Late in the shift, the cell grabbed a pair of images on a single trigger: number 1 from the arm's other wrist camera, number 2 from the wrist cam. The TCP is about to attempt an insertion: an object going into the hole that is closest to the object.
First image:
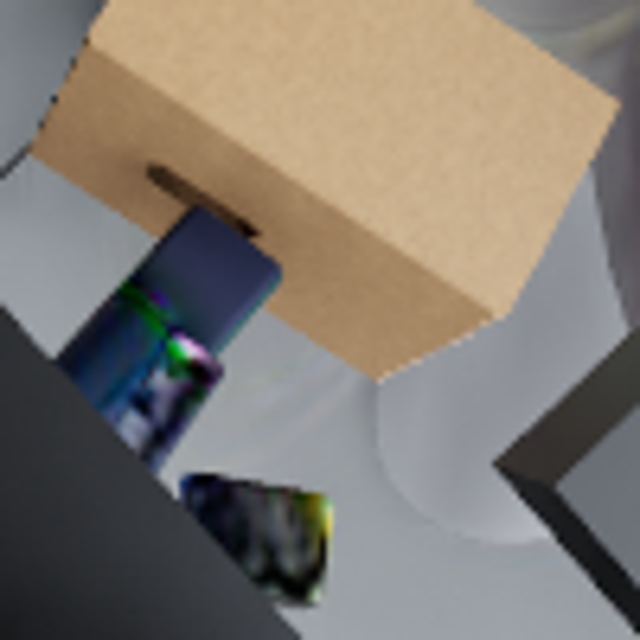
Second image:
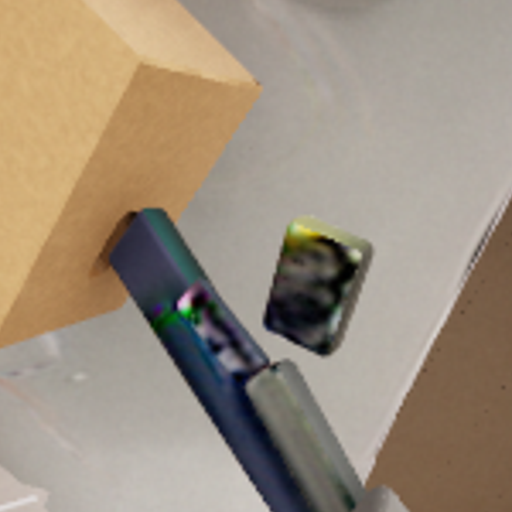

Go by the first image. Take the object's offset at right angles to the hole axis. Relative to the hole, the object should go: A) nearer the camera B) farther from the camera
B

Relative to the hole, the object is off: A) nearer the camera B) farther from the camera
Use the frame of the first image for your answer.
A

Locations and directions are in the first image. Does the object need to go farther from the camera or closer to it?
Farther from the camera, by 2.0 mm.

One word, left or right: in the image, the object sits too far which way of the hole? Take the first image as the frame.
right

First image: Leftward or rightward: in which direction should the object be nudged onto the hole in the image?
Leftward

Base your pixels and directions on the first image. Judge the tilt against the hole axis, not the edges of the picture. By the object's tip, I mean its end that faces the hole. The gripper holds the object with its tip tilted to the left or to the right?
The tip is tilted to the right.

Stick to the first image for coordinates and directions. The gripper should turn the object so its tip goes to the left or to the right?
So the tip goes to the left.

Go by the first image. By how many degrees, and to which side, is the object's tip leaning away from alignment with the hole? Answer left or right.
9 degrees, right

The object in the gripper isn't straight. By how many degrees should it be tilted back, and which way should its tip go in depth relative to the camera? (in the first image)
10°, tip toward the camera

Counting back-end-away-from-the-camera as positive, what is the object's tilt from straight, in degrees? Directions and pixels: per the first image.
-10 degrees

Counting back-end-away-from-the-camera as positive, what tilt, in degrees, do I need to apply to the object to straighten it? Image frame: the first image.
10 degrees
